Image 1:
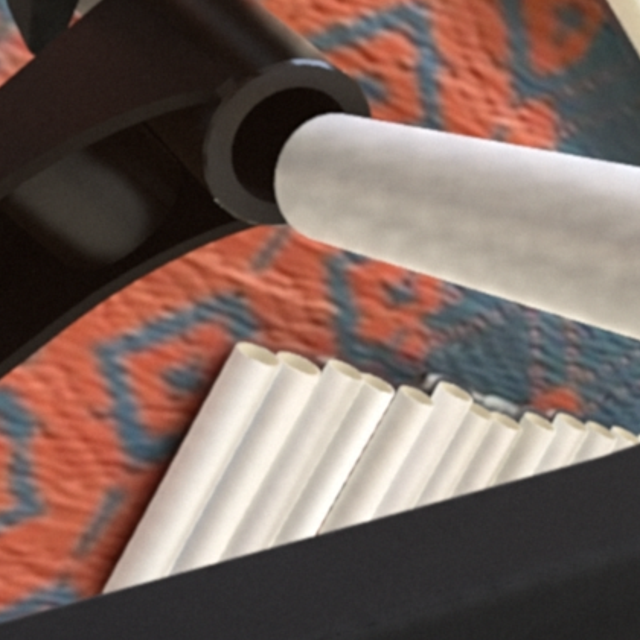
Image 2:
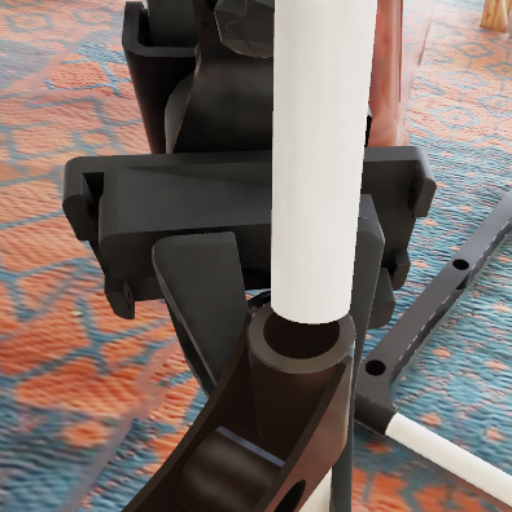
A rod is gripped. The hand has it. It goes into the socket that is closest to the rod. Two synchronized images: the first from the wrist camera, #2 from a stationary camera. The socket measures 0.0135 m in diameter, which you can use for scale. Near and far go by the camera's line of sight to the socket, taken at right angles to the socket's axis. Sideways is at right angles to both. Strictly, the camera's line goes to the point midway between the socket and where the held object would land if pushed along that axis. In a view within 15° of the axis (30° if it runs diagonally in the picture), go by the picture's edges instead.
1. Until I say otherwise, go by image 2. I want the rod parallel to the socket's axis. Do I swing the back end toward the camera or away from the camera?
toward
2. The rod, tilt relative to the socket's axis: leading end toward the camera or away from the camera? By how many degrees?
toward, 16°
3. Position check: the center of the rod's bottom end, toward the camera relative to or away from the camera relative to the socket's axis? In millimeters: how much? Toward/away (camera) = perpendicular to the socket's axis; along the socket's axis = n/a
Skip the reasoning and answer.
toward, 0.4 mm
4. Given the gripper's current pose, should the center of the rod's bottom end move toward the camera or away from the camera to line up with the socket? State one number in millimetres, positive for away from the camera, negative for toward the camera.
0.4
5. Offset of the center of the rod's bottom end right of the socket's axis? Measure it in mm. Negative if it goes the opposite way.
1.5
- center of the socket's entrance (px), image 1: (291, 145)
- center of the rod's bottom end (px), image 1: (332, 178)
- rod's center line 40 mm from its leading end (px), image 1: (583, 238)
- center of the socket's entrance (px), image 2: (302, 330)
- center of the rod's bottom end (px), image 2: (310, 303)
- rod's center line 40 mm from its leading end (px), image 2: (323, 52)
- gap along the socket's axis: 7.4 mm
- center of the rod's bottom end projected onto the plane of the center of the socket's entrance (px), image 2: (310, 331)
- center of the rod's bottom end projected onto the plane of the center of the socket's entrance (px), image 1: (303, 151)
